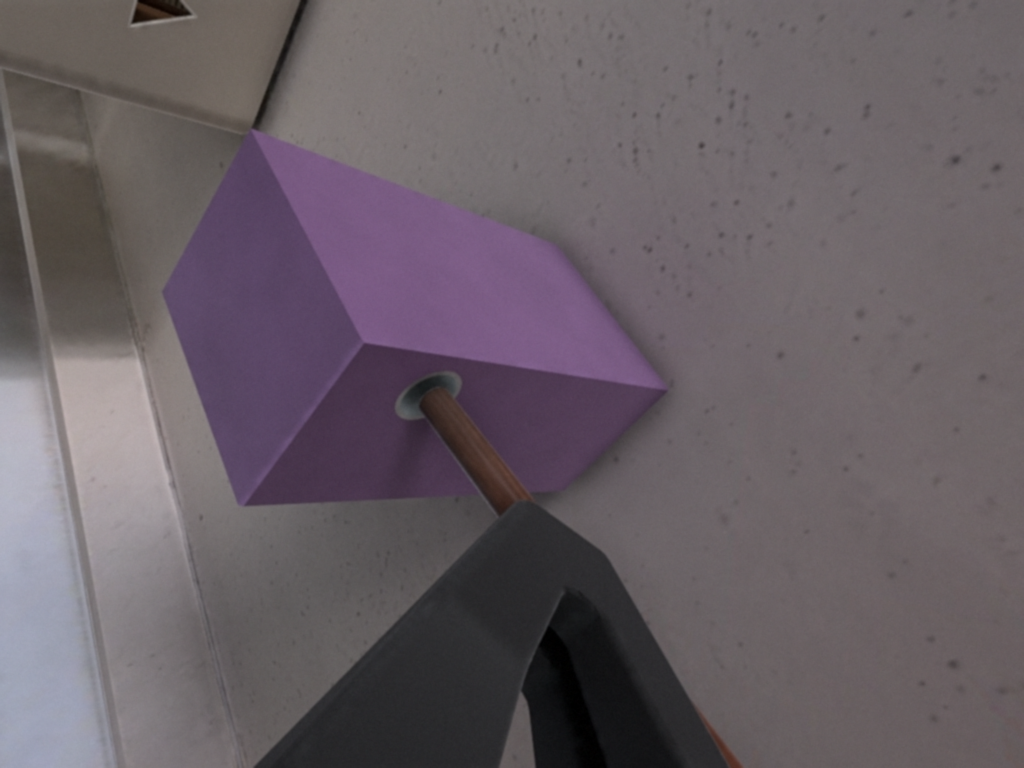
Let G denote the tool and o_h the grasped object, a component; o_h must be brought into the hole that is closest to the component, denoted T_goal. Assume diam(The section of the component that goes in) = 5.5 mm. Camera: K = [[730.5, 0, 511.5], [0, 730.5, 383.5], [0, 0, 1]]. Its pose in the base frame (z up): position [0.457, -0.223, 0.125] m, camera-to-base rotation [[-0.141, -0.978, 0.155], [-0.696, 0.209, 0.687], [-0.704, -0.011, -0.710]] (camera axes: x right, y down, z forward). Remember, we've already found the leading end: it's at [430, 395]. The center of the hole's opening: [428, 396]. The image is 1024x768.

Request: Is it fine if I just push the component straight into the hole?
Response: No. Swing the component's back end 7° left and 9° closer to the camera, pivoting on its leading end. Then push it straight in.

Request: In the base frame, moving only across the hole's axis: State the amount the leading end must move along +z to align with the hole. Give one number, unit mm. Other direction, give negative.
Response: -0.5

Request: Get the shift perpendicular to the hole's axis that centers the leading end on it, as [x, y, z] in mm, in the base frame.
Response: [-0.3, 0.6, -0.5]

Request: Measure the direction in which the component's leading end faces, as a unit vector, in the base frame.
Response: [0.85, 0.48, 0.20]

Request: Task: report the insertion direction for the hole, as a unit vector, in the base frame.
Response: [0.86, 0.50, 0.00]
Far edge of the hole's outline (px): [436, 409]
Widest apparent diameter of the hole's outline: 62 px
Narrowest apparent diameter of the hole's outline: 32 px
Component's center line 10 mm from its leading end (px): [471, 450]
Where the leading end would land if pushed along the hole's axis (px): [428, 392]
